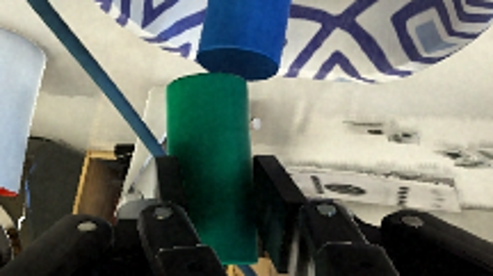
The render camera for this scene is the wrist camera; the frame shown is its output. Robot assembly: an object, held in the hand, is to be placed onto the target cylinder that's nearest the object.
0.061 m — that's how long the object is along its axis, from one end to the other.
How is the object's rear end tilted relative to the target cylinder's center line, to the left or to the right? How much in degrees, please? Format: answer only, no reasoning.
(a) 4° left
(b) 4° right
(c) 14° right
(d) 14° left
c
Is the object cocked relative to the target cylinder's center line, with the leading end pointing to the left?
Yes
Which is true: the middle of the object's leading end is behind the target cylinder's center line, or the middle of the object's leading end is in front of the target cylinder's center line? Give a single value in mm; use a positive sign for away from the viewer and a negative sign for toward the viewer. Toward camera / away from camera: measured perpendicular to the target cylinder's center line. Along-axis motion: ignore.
-2
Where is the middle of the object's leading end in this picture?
[205, 86]
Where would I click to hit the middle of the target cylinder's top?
[236, 66]
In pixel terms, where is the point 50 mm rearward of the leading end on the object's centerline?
[212, 231]
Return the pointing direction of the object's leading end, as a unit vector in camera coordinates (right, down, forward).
[-0.02, -0.98, 0.21]
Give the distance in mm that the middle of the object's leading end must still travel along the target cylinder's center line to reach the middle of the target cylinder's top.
10 mm
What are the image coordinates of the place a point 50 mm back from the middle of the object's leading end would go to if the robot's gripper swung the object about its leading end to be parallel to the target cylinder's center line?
[176, 228]
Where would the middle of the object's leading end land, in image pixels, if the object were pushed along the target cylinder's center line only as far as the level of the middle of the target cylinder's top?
[211, 59]
